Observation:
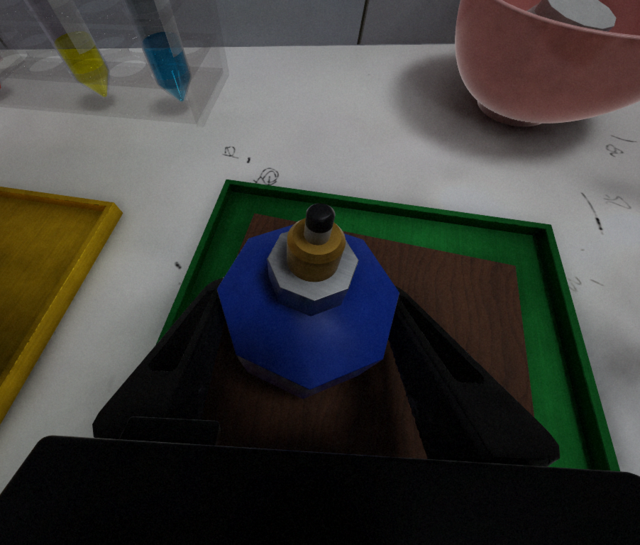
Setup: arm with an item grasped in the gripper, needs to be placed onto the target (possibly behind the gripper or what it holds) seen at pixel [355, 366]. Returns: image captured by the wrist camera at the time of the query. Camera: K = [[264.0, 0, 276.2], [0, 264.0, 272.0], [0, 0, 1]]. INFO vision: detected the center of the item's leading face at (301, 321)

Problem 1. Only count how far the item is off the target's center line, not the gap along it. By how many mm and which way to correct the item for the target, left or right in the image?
24.7 mm right

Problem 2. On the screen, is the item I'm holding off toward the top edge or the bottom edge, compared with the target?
top

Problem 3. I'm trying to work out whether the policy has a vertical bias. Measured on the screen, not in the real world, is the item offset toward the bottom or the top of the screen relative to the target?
Top

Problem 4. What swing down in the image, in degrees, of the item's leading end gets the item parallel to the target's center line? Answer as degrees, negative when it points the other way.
-3.3

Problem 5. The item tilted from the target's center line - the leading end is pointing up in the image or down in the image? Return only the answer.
Down

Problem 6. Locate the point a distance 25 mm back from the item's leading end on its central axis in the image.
(305, 300)

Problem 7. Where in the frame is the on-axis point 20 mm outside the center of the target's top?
(367, 359)

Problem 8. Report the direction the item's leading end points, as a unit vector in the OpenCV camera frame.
[0.02, 0.50, 0.87]

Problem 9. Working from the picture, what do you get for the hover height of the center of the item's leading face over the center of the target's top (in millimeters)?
5.1 mm

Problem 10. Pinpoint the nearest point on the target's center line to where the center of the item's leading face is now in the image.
(358, 364)

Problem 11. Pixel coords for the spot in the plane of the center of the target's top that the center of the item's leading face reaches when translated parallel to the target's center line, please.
(301, 324)

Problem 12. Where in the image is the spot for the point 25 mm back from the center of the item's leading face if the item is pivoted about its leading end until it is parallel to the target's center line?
(304, 303)
